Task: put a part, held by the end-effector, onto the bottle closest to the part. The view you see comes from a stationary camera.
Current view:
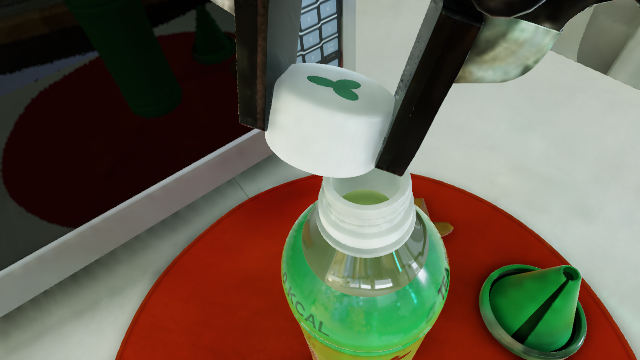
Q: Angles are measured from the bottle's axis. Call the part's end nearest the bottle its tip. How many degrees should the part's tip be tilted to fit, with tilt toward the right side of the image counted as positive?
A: 16°
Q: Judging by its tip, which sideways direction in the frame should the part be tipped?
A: Right
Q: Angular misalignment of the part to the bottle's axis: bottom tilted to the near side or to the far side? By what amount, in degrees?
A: Near side, 15 deg
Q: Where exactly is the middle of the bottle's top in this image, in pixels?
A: [366, 174]
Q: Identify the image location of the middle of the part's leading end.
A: [322, 144]
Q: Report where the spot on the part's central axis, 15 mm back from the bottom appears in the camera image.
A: [336, 90]
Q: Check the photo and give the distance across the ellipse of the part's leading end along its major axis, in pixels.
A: 117 px
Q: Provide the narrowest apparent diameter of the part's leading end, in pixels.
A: 59 px
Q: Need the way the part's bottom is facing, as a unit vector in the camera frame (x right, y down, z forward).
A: [-0.21, 0.79, 0.58]
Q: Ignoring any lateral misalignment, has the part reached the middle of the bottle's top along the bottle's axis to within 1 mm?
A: No
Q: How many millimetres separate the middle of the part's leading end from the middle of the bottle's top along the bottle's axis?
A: 13 mm
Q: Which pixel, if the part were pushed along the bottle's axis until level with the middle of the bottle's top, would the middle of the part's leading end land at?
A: [325, 176]
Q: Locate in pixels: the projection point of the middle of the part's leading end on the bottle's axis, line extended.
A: [367, 141]
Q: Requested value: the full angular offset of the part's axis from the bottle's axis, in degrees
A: 22 deg
